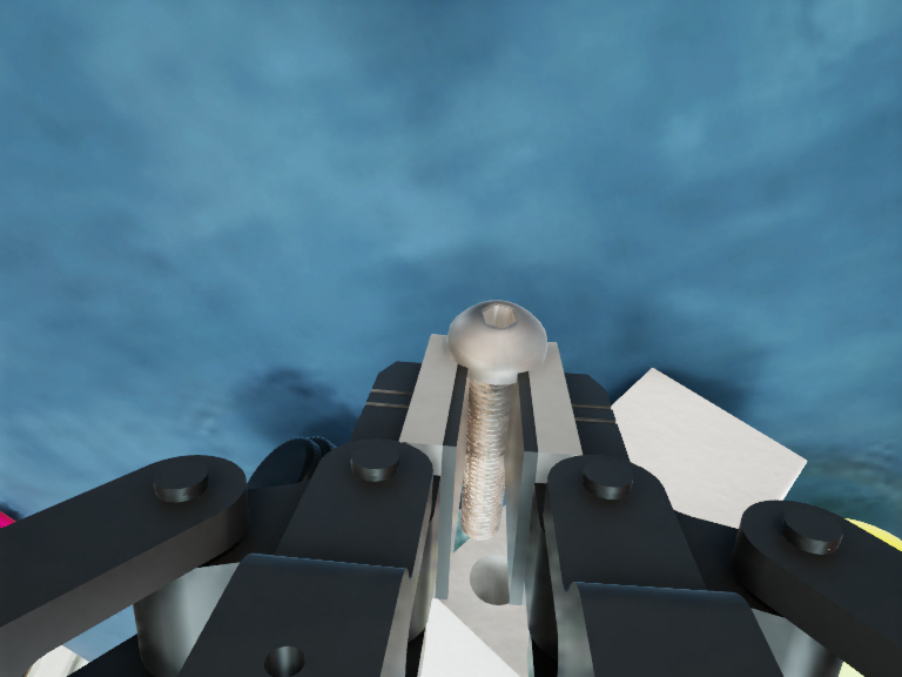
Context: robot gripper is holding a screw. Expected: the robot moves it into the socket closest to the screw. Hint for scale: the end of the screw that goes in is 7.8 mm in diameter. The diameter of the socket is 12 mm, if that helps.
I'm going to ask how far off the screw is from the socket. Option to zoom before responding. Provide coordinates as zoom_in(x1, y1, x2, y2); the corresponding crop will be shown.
zoom_in(320, 397, 600, 677)
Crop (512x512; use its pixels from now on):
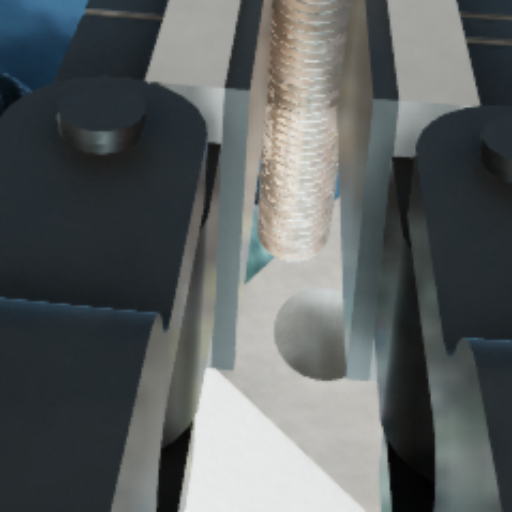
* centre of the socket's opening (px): (323, 332)
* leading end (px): (292, 234)
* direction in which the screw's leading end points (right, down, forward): [-0.02, 0.73, 0.69]
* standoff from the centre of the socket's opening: 24 mm
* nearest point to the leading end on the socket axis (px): (339, 224)
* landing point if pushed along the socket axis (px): (281, 342)

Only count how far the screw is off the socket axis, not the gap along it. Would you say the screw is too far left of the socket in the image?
Yes

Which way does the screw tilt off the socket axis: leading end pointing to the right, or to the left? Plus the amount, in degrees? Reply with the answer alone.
right, 1°

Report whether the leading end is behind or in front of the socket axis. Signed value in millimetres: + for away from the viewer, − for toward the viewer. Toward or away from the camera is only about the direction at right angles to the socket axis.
-2
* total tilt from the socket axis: 1°
